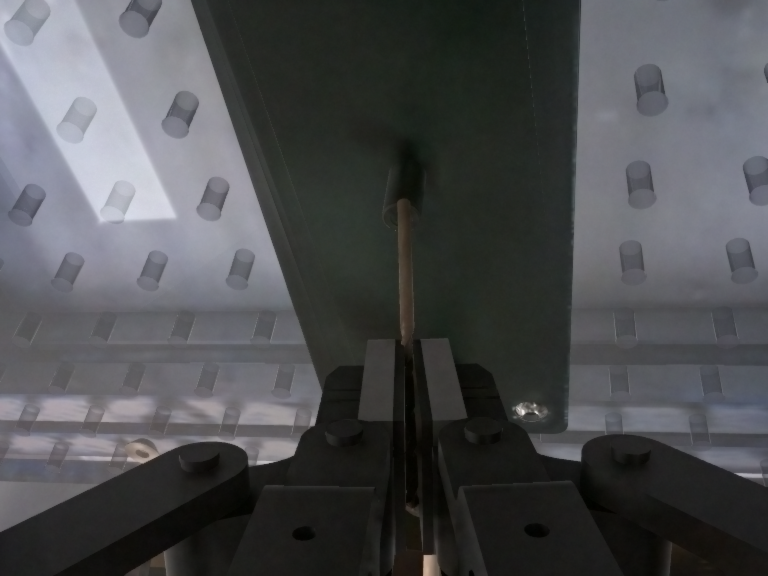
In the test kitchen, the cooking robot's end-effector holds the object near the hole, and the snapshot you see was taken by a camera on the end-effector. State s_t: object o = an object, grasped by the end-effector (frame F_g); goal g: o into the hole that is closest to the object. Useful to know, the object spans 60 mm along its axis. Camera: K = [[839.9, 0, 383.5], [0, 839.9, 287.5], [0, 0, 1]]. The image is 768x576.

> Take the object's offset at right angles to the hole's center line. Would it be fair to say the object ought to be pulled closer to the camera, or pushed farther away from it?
pushed
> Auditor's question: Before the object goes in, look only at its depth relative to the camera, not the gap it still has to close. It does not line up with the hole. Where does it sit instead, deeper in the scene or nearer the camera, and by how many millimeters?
Nearer the camera, 6.4 mm
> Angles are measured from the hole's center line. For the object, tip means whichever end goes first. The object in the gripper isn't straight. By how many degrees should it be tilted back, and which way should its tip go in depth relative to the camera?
12°, tip away from the camera
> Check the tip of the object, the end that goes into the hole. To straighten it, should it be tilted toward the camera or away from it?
Away from it
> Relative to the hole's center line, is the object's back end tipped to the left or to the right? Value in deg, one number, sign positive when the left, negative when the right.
-8
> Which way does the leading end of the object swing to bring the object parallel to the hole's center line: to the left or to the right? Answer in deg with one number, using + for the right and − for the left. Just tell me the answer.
8
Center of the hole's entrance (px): [401, 218]
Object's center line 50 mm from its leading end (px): [410, 448]
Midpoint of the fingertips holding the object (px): [409, 403]
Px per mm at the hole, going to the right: 4.9
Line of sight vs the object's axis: 55°
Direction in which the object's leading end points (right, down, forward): [-0.01, -0.87, 0.48]
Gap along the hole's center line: 0.17 cm
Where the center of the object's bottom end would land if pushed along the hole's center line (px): [404, 195]
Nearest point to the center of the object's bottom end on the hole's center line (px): [400, 224]
